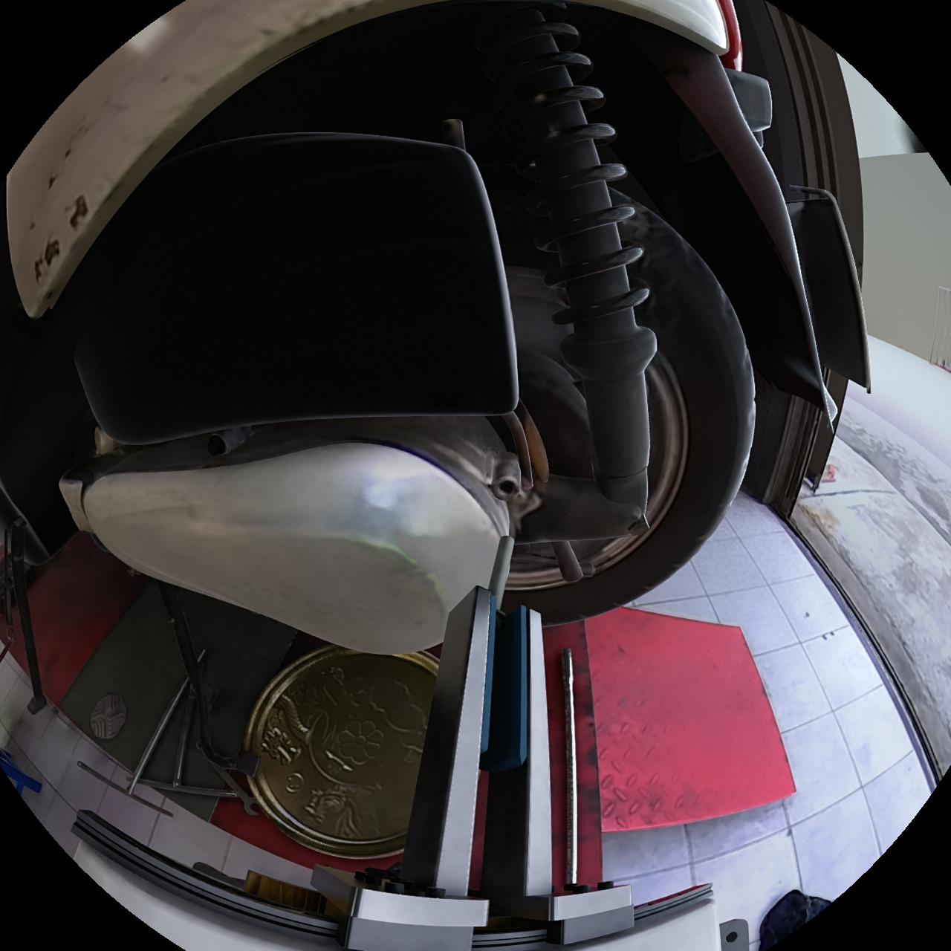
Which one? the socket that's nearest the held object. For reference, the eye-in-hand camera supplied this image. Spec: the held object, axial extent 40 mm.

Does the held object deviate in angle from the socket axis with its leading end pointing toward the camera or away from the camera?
toward
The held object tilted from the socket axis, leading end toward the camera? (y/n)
yes
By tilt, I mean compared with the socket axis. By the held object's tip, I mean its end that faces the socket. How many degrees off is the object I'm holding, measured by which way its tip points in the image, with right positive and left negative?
7°
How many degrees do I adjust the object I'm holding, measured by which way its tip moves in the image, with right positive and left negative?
-7°
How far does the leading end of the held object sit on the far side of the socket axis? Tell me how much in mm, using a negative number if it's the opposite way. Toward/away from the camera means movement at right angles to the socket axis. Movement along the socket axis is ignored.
-2.4
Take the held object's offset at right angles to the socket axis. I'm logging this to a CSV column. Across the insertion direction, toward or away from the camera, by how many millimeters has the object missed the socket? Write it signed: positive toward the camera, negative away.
2.4
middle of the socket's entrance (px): (505, 489)
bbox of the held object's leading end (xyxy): [500, 534, 514, 543]
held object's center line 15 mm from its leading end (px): (500, 570)
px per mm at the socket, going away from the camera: 1.7
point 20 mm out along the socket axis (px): (503, 513)
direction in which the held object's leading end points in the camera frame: [0.22, -0.69, 0.69]
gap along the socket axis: 40.8 mm
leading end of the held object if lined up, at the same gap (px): (501, 543)
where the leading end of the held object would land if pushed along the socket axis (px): (510, 485)
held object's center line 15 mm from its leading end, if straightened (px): (505, 565)
